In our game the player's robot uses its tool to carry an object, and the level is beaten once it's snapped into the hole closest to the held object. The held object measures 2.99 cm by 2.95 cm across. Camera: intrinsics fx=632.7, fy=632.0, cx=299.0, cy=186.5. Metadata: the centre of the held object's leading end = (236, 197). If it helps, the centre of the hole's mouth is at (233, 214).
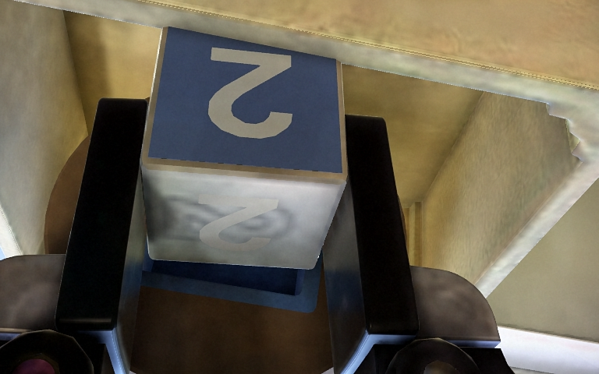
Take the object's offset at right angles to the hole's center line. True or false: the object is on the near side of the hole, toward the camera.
True

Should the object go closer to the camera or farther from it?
Farther

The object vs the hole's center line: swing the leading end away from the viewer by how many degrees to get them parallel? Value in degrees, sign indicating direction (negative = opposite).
-1

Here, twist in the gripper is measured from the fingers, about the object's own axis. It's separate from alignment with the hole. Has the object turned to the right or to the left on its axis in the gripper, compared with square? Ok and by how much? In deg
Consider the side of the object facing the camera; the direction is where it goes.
left, 2°

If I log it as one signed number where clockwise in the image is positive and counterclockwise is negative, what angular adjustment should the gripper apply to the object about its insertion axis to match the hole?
7°

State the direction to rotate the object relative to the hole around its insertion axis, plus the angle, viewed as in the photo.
clockwise, 7°

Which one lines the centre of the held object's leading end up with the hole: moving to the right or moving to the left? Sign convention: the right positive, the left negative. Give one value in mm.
-0.3

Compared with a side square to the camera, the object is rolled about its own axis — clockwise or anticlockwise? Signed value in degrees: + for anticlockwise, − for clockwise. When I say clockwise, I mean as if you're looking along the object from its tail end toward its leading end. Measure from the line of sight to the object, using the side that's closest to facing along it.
4
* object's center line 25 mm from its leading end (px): (247, 113)
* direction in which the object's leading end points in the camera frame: [-0.15, 0.55, 0.82]
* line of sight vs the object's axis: 33°
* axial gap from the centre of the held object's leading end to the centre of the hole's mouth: 9.7 mm
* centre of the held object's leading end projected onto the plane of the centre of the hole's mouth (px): (233, 224)
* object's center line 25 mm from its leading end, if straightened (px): (246, 111)
